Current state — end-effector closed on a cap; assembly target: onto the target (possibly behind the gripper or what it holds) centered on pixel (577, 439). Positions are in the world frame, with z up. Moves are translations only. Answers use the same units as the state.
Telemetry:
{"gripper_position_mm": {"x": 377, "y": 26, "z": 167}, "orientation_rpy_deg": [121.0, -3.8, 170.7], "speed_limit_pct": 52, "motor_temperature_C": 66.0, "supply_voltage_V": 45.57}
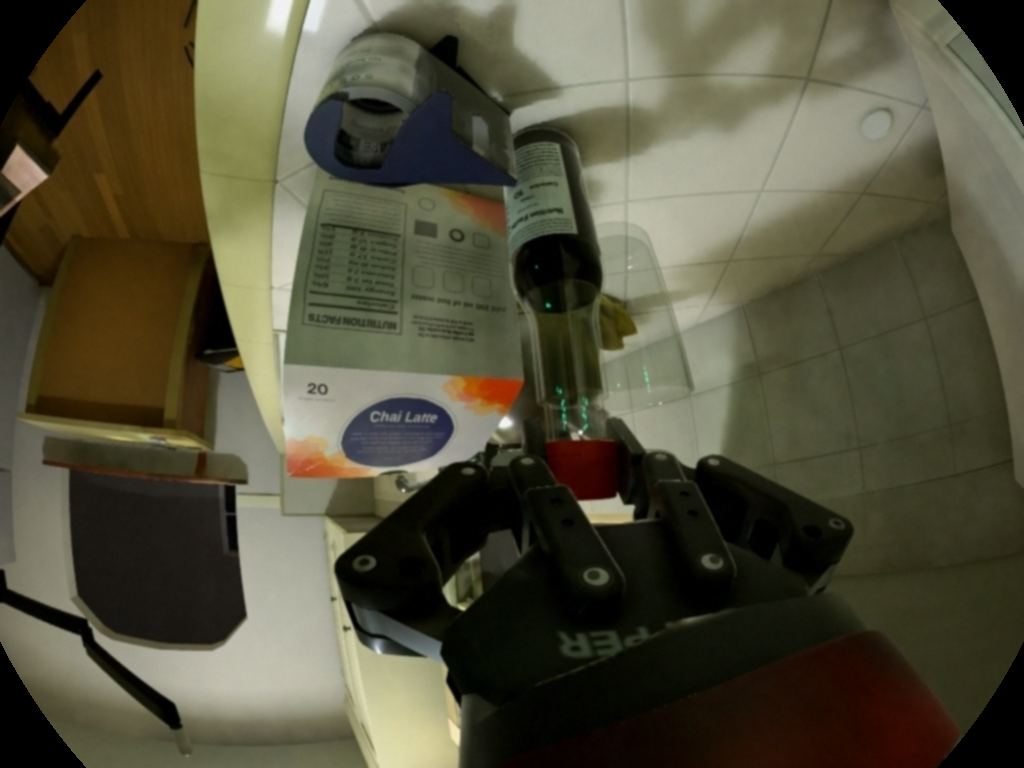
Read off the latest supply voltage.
45.57 V

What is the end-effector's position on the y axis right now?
26 mm
